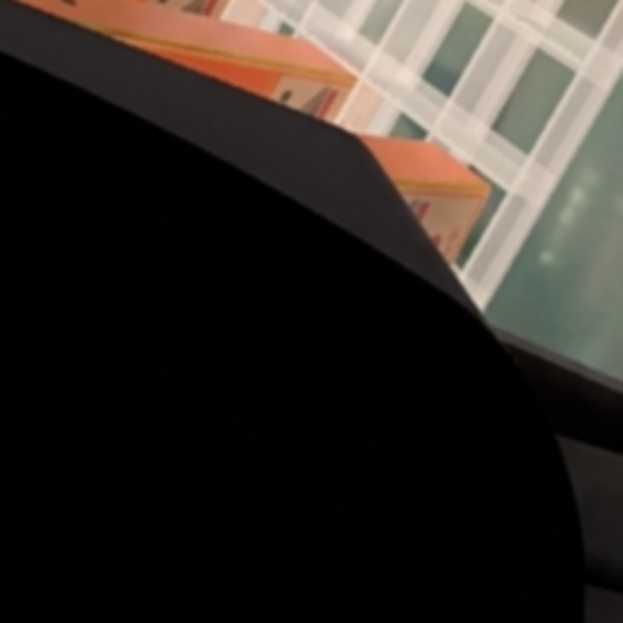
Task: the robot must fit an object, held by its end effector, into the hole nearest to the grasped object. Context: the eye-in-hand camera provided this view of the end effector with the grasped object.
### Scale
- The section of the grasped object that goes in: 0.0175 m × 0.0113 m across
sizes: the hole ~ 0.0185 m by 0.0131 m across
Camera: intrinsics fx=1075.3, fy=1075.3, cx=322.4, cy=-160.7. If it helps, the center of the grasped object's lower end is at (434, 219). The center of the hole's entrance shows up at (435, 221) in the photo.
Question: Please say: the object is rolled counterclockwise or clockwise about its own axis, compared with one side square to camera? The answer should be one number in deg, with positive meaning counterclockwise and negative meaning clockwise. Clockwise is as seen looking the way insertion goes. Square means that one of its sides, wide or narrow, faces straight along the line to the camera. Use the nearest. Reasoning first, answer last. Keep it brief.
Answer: Across its leading end, its midline runs from (405, 275) to (463, 162)
Square to the camera, that would run from (435, 289) to (433, 152)
So it's rolled about 33° clockwise
Final answer: -33
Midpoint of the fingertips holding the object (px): (51, 201)
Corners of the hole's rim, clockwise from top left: (433, 135), (507, 192), (437, 312), (367, 249)
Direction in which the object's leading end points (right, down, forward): [0.61, 0.27, 0.74]
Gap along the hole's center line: 1.0 mm
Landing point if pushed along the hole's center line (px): (437, 219)
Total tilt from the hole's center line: 6°
